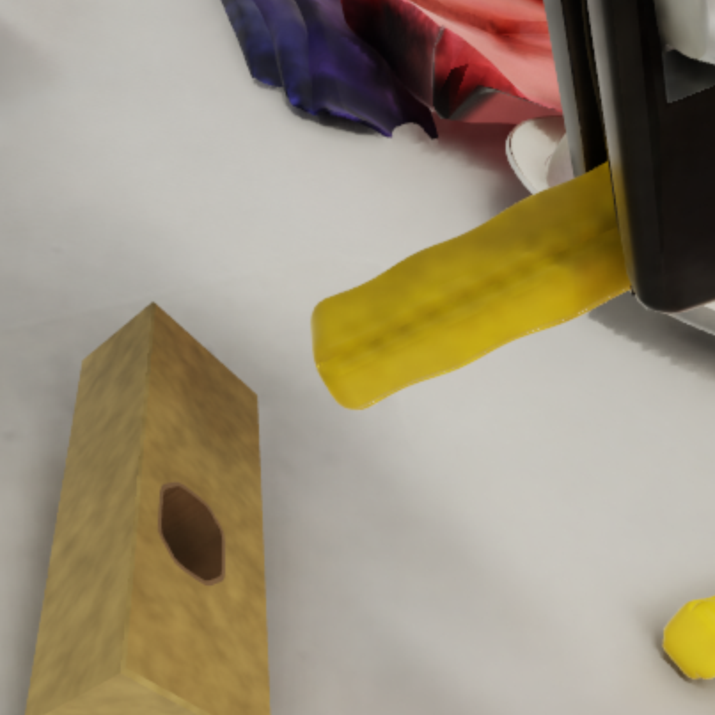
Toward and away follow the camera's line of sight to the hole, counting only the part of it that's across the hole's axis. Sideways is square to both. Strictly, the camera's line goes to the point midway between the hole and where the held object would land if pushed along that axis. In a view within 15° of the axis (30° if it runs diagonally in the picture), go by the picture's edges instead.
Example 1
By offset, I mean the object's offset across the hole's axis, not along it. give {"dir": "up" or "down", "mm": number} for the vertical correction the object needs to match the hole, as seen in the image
{"dir": "down", "mm": 8.3}
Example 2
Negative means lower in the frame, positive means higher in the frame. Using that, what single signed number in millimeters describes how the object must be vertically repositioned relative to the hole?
-8.3 mm
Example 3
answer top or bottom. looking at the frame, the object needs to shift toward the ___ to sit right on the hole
bottom
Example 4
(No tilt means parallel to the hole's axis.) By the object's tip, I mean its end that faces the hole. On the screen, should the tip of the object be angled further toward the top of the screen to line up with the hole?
No
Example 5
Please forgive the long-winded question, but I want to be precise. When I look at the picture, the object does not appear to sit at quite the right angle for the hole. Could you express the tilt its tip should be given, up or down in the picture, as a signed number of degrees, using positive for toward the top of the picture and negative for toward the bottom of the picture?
-9.0°
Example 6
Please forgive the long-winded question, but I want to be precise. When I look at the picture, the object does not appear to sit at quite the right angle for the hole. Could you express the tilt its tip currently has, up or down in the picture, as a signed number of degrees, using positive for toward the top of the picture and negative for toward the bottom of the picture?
+9.0°
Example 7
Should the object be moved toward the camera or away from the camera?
away from the camera
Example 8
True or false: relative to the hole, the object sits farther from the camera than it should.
False
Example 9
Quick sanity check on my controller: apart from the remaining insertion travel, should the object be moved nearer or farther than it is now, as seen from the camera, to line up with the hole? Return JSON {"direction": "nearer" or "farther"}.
{"direction": "farther"}
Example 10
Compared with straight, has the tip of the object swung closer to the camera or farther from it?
closer
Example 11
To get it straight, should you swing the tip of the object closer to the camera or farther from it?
farther
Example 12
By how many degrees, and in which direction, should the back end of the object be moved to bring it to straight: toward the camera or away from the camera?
6.2°, toward the camera
